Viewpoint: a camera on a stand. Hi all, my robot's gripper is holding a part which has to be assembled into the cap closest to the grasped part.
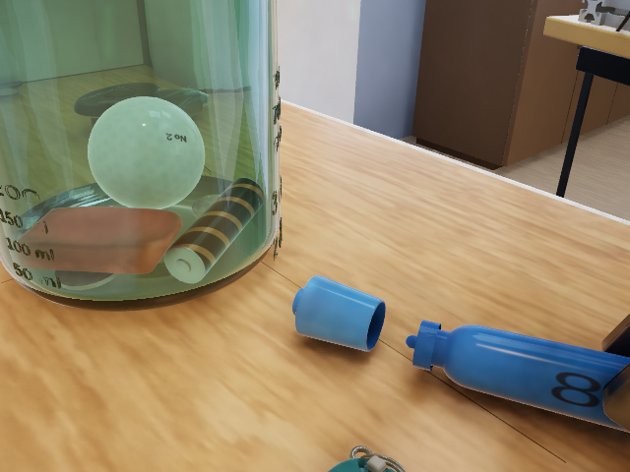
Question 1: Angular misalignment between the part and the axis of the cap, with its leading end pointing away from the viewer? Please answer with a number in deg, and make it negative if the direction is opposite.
-4

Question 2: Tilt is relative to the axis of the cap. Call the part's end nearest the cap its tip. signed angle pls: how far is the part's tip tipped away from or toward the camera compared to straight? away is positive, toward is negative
-4°

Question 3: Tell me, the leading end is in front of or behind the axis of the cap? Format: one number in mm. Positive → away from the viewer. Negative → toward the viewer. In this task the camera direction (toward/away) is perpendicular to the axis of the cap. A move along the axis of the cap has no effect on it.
-2

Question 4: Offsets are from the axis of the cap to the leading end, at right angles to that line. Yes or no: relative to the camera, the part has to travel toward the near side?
No

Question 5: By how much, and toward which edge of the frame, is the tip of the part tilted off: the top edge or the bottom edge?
4° toward the bottom edge

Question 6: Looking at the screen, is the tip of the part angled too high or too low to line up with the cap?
Too low

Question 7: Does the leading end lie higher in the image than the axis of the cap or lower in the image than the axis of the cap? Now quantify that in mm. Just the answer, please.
lower, 1 mm
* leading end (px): (405, 340)
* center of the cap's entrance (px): (376, 325)
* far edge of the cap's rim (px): (382, 327)
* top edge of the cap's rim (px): (383, 301)
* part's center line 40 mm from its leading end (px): (560, 377)
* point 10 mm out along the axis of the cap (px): (409, 336)
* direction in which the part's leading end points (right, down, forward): [-0.93, -0.18, 0.31]
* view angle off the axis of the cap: 75°

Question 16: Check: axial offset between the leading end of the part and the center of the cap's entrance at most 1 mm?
no
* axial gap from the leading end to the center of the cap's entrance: 10 mm
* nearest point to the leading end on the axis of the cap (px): (408, 335)
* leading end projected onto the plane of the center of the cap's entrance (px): (373, 329)
